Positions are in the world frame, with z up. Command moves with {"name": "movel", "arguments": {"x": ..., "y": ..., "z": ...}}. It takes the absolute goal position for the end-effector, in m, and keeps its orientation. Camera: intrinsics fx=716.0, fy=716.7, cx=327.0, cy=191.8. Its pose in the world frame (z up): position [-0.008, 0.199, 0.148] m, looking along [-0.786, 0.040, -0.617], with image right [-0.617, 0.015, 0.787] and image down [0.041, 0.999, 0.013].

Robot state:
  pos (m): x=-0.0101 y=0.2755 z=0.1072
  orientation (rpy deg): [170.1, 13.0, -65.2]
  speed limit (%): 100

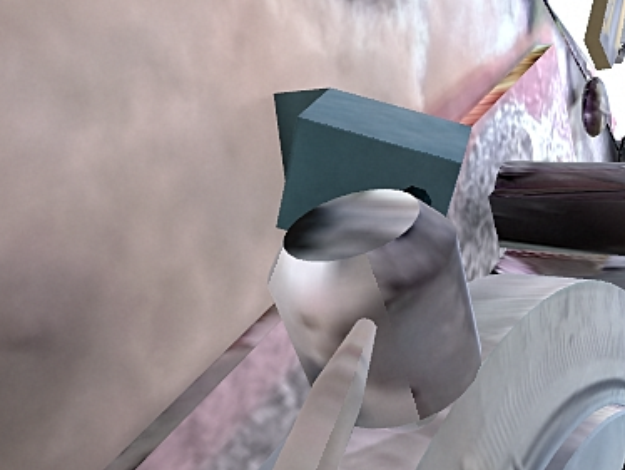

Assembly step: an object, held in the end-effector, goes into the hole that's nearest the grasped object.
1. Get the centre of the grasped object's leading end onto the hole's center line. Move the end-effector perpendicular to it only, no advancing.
{"name": "movel", "arguments": {"x": -0.0103, "y": 0.2778, "z": 0.1057}}

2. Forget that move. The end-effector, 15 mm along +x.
{"name": "movel", "arguments": {"x": 0.0049, "y": 0.2755, "z": 0.1072}}

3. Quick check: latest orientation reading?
[170.1, 13.0, -65.2]
